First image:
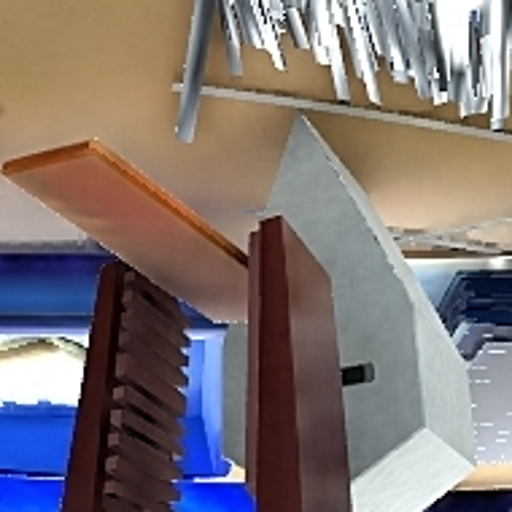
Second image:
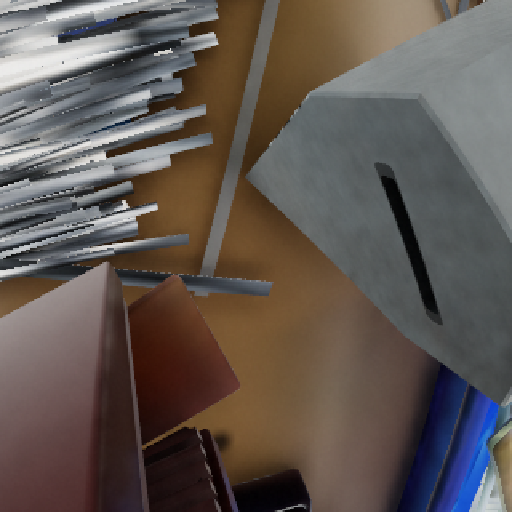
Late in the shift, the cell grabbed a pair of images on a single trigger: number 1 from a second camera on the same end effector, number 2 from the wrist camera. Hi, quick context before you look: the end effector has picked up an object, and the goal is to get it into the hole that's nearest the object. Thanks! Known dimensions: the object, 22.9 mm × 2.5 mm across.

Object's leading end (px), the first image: [265, 315]
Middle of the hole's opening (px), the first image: [315, 382]
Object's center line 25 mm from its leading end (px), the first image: [197, 266]
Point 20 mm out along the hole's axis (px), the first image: [276, 356]
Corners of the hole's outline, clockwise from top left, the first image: [267, 383], [364, 364], [365, 381], [267, 399]
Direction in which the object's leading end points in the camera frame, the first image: [0.56, 0.35, 0.75]
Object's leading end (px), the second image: [213, 333]
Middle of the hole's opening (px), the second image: [412, 248]
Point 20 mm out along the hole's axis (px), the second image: [304, 319]
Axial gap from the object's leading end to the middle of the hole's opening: 32.2 mm
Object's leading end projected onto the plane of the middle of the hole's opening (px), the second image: [391, 222]
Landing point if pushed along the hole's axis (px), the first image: [329, 363]

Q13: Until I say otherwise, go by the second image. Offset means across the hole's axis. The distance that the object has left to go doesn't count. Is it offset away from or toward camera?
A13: Away

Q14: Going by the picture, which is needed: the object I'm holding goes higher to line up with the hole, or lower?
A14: lower

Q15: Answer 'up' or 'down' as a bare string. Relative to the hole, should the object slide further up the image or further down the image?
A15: down

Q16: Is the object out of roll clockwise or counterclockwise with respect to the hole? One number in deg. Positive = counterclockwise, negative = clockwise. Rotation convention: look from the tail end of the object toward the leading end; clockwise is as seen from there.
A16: -9
